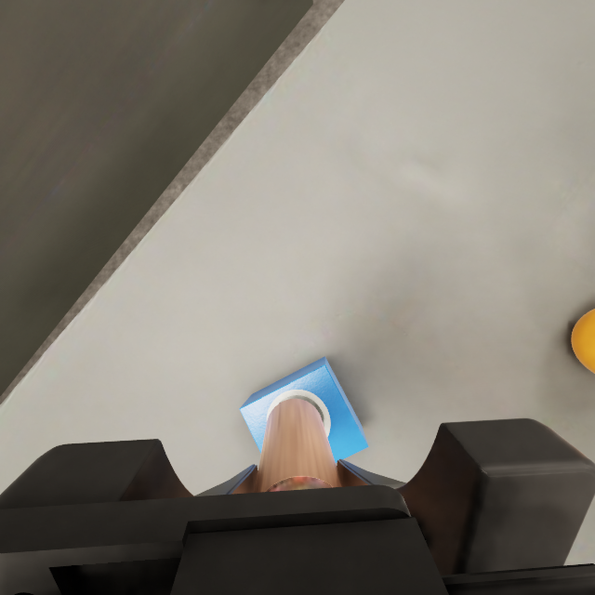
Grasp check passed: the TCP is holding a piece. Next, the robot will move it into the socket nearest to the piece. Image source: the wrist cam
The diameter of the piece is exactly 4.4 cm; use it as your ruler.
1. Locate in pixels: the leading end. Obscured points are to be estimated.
(294, 426)
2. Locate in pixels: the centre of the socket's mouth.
(298, 422)
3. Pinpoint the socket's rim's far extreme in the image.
(291, 448)
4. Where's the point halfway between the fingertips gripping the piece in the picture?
(295, 469)
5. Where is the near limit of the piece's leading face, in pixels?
(300, 399)
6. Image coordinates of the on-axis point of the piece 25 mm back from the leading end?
(295, 443)
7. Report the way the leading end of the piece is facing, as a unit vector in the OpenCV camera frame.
[-0.04, 0.05, 1.00]
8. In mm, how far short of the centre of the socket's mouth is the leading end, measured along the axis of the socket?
18.3 mm
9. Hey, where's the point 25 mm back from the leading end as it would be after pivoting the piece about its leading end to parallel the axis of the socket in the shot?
(290, 443)
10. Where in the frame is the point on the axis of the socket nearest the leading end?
(295, 432)
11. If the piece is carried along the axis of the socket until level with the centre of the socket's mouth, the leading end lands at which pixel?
(296, 417)
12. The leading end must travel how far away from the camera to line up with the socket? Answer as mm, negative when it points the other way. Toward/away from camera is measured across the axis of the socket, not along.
3.7
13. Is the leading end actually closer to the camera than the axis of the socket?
yes
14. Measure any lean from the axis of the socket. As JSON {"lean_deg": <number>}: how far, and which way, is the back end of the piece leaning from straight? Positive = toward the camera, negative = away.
{"lean_deg": 2}
